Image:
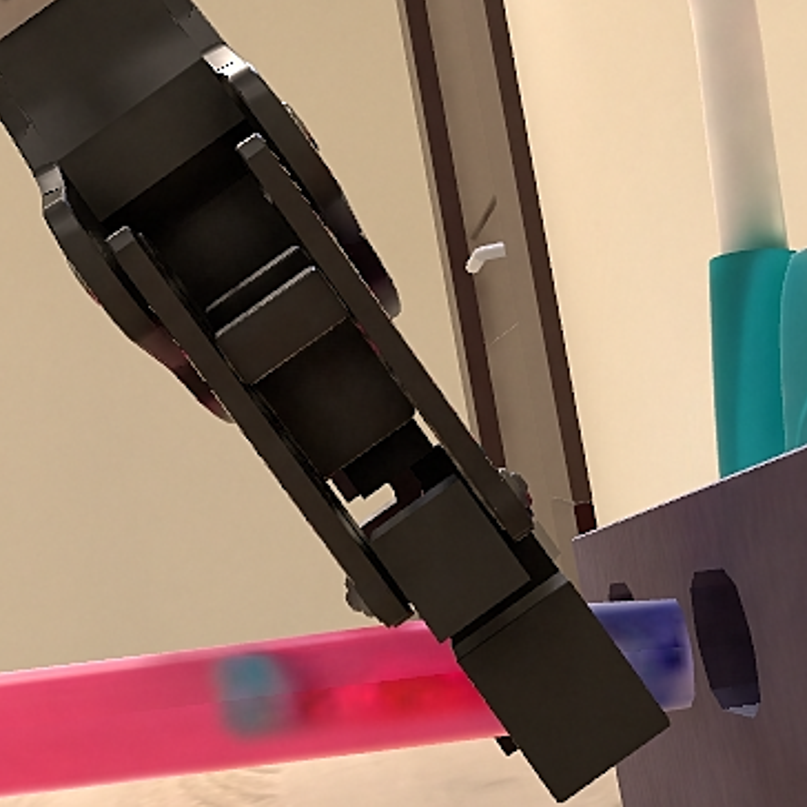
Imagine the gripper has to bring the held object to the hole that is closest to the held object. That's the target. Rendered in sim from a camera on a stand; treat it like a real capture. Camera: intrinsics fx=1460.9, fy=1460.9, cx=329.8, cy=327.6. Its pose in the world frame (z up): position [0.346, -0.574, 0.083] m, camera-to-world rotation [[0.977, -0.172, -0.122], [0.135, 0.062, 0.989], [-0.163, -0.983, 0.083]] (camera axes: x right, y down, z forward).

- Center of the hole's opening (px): [722, 641]
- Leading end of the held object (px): [672, 651]
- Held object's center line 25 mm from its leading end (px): [465, 670]
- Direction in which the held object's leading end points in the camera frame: [0.99, -0.10, -0.02]
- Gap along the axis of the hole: 7 mm
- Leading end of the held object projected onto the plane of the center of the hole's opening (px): [727, 642]
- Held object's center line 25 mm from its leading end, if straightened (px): [467, 685]

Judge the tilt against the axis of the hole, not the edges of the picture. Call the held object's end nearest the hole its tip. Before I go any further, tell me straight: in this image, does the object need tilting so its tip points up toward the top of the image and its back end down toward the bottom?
Yes

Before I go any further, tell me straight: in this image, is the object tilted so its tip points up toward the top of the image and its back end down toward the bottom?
No

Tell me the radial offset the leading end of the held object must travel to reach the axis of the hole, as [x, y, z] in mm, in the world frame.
[-0.3, 2.5, -0.2]

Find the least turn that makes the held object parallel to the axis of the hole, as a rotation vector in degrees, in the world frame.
[0, -4, 1]

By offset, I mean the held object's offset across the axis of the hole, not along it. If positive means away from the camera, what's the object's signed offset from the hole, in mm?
-2 mm

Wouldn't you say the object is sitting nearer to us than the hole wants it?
Yes

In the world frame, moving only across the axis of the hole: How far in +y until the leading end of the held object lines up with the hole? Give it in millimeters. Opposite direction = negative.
2
